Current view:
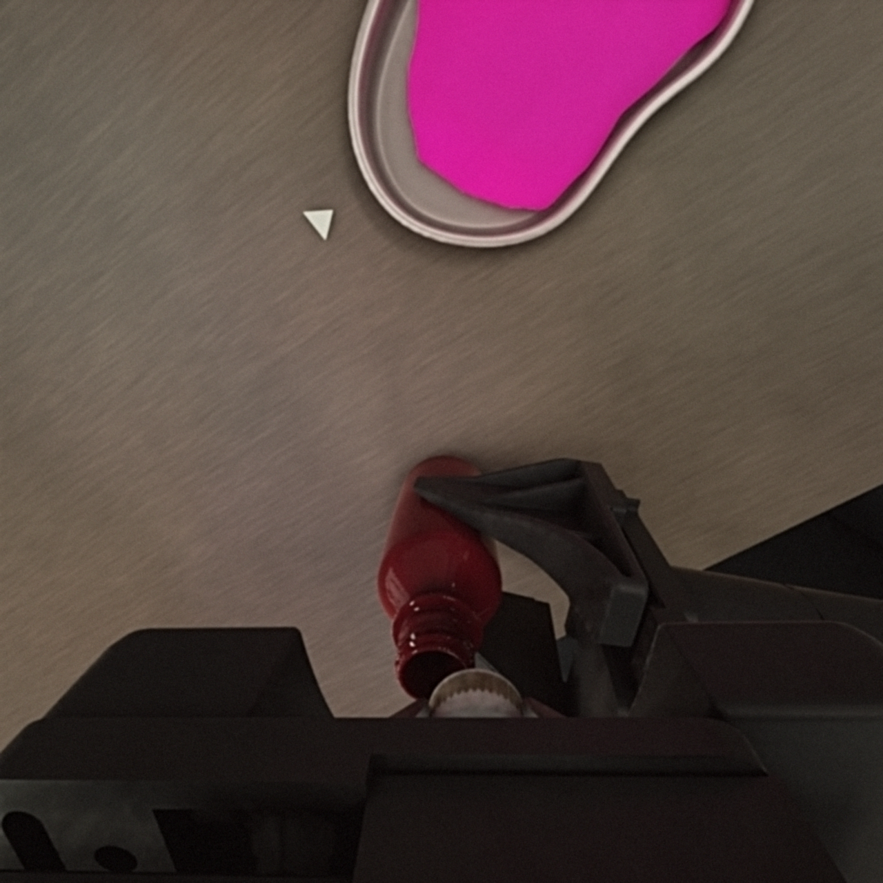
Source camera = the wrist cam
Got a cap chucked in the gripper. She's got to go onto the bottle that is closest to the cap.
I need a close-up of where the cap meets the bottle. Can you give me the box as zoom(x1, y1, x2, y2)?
zoom(340, 580, 580, 820)
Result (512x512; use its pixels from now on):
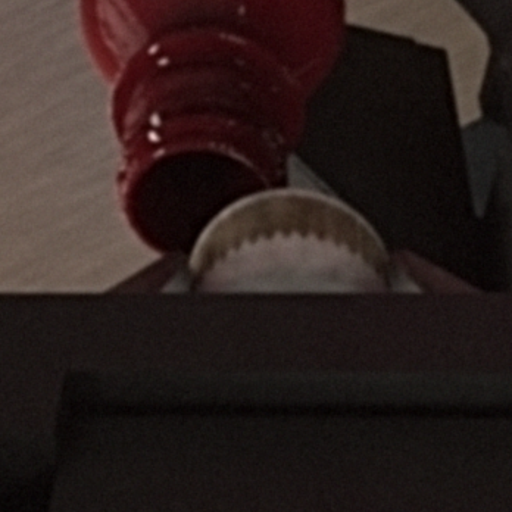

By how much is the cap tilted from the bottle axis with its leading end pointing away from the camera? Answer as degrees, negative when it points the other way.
+12

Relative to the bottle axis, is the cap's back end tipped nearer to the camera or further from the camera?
Nearer

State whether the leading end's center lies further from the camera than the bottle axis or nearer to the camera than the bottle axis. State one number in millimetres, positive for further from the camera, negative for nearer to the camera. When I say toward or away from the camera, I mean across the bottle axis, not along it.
+7

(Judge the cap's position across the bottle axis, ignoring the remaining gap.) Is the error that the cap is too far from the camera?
Yes

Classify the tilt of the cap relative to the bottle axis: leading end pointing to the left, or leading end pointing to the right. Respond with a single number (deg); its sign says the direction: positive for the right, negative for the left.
0

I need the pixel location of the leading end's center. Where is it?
(289, 282)

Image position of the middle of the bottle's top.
(201, 206)

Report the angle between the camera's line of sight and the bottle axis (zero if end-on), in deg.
46°

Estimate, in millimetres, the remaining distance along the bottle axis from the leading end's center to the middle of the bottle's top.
7 mm

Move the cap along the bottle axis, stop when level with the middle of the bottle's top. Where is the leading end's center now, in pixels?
(287, 244)

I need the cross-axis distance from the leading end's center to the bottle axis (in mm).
15 mm
